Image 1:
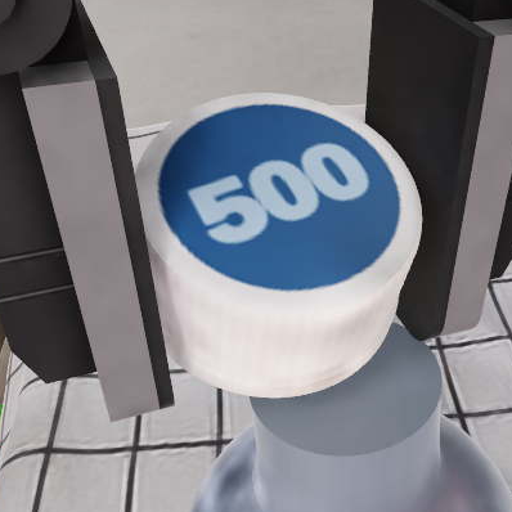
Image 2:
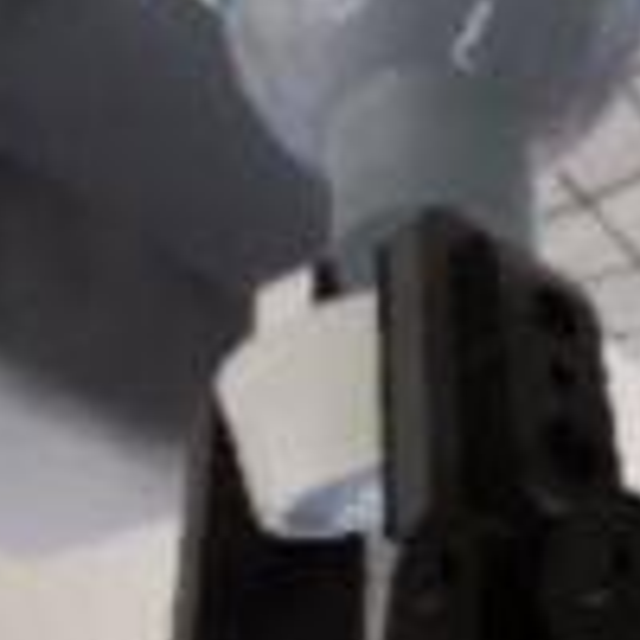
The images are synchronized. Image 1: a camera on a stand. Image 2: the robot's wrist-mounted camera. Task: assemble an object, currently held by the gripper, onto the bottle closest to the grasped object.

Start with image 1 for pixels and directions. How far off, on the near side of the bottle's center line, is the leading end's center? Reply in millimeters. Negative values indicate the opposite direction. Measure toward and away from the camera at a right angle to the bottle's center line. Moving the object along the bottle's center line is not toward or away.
-5.6
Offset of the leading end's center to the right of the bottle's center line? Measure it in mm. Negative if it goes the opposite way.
-8.3
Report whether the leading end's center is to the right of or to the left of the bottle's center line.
left
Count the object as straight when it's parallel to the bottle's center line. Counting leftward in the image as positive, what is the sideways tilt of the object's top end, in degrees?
-9.6°
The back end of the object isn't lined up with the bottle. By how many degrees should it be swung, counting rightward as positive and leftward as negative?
-9.6°
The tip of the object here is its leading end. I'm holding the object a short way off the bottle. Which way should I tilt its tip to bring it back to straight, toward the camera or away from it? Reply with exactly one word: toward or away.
toward
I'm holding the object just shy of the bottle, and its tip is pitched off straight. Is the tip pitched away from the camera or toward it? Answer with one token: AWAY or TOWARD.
AWAY
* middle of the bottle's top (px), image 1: (344, 378)
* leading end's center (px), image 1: (270, 283)
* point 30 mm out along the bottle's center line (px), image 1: (335, 175)
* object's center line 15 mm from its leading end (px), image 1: (281, 203)
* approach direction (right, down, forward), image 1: [0.02, 0.72, 0.69]
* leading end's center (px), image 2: (349, 353)
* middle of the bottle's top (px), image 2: (435, 267)
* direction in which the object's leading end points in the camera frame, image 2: [-0.30, -0.89, 0.33]
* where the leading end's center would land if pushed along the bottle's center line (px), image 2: (352, 266)
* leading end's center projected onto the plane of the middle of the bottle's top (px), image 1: (279, 353)
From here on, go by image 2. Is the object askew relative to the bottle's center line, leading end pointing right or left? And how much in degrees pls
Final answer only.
left, 17.6 degrees
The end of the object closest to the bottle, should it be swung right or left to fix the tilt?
It should be swung right.
